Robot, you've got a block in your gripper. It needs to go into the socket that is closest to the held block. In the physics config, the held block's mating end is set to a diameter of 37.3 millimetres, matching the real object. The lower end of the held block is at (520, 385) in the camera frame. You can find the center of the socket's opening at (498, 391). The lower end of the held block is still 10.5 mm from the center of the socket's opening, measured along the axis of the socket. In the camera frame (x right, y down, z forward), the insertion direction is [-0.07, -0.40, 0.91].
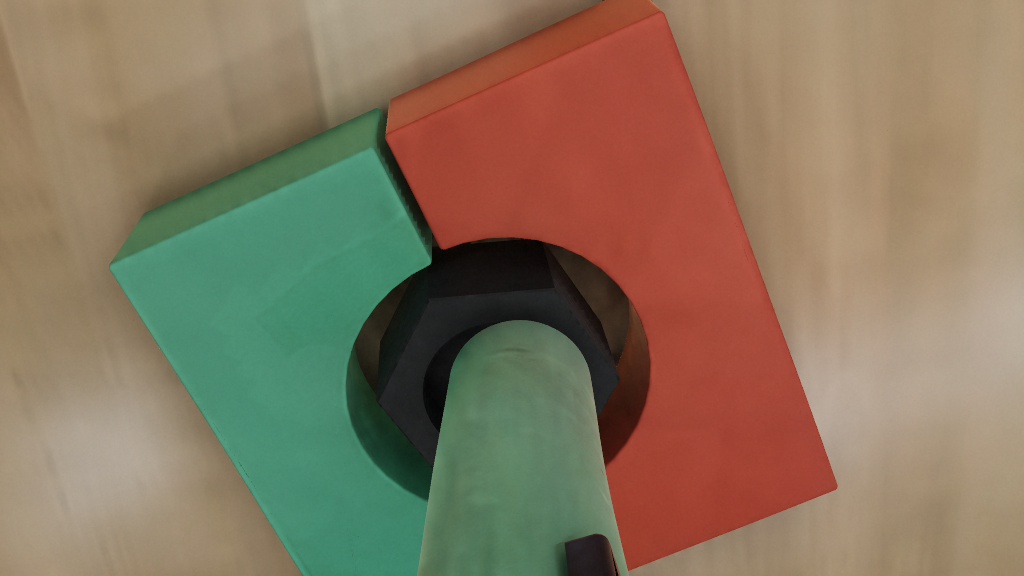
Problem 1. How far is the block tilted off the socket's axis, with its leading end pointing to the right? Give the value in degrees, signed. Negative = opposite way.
3

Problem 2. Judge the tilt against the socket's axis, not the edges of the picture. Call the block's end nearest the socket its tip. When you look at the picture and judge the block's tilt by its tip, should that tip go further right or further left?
The tip should go further left.

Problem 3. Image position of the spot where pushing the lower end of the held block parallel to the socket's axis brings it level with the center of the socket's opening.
(517, 367)

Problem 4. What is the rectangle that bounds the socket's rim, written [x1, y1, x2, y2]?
[422, 322, 574, 456]

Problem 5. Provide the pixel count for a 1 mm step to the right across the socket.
3.7

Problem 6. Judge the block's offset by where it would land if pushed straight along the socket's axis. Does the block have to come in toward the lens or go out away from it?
out

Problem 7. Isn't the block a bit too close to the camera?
Yes

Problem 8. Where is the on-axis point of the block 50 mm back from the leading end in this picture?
(520, 467)

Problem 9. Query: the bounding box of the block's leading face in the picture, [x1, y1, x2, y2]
[449, 318, 591, 451]

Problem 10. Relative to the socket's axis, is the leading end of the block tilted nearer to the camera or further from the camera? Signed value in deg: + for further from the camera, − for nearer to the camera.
8

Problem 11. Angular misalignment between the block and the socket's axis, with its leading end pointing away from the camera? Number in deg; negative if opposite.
8
